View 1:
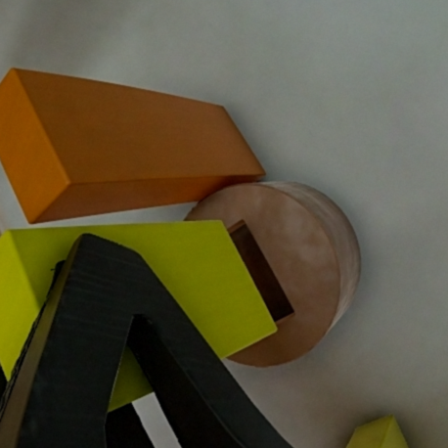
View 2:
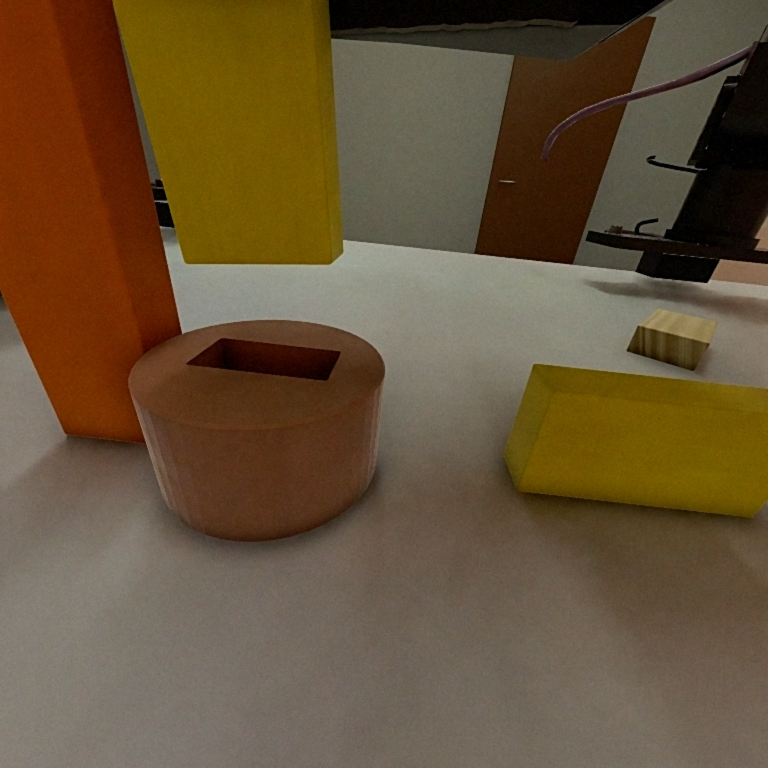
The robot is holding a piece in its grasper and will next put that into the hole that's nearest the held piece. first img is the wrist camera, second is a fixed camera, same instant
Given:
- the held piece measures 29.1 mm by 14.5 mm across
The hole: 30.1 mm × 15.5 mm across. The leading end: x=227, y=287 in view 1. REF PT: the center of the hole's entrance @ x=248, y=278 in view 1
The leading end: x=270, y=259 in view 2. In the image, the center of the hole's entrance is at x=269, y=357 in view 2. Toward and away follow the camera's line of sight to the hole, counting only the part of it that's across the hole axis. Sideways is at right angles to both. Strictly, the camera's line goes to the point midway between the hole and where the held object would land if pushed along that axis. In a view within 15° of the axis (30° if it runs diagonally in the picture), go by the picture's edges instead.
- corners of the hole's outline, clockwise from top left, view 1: x=202, y=245, x=242, y=218, x=296, y=315, x=252, y=336
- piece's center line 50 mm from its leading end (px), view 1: x=65, y=328
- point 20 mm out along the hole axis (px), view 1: x=214, y=295
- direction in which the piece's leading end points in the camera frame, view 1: [0.64, -0.07, 0.76]
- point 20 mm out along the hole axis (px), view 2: x=262, y=265
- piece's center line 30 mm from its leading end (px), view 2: x=240, y=70
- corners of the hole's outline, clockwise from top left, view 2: x=184, y=364, x=221, y=337, x=341, y=351, x=327, y=381
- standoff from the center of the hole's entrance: 21 mm
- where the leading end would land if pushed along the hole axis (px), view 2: x=276, y=349
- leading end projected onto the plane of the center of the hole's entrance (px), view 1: x=261, y=271
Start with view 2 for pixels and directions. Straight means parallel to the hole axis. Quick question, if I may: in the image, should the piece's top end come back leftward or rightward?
It should come back 5° rightward.
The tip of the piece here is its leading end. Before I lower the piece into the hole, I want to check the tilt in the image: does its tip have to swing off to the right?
No
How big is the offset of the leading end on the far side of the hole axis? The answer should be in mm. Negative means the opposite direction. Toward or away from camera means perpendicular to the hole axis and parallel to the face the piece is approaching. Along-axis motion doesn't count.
4
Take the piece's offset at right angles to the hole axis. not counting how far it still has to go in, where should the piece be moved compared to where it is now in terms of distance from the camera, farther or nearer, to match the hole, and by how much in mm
nearer, 4 mm
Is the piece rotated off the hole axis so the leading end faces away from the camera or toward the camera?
toward
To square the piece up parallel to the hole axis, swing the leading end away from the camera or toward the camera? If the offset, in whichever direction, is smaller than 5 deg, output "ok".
ok
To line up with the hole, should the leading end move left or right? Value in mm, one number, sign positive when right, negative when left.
-2
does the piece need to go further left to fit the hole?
yes
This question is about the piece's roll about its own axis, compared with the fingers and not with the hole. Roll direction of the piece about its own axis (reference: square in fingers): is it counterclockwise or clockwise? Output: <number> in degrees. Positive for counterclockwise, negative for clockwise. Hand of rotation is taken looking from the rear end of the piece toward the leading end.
-6
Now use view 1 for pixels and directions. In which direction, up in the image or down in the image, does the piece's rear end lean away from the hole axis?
up
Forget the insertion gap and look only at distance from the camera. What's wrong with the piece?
Too close to the camera.
